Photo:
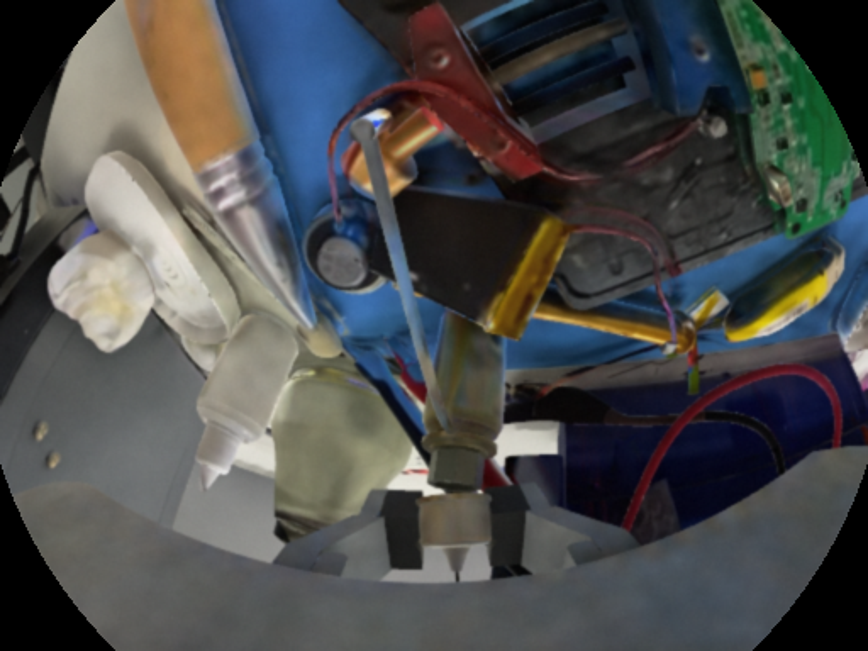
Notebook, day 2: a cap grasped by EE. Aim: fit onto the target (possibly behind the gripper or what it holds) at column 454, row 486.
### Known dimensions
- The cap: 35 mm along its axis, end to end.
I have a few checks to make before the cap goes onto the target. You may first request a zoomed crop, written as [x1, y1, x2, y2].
[370, 440, 540, 610]
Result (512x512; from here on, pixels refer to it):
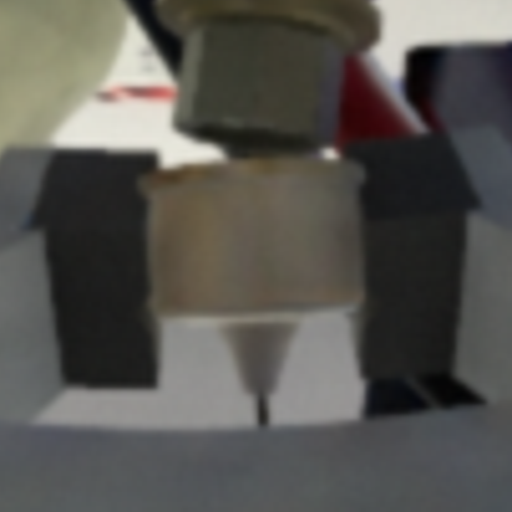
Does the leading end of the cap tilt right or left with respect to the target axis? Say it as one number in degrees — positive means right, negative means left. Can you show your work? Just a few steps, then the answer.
Leading end at [251, 179]
20 mm back along its center line: [260, 402]
If it were straight, that would be at [217, 400]
The difference has a component of 43.3 px right
At about 12.32 px/mm, that's 43.3 / 12.32 = 3.5 mm
Its rear end leans asin(3.5 / 20) = 10° that way, so its leading end points left
So: -10
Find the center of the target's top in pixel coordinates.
[252, 138]
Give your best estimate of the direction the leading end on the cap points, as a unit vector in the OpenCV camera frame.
[-0.02, -0.74, 0.67]
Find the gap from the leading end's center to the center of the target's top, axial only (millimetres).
2.8 mm
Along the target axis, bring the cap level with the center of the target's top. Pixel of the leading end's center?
[255, 148]
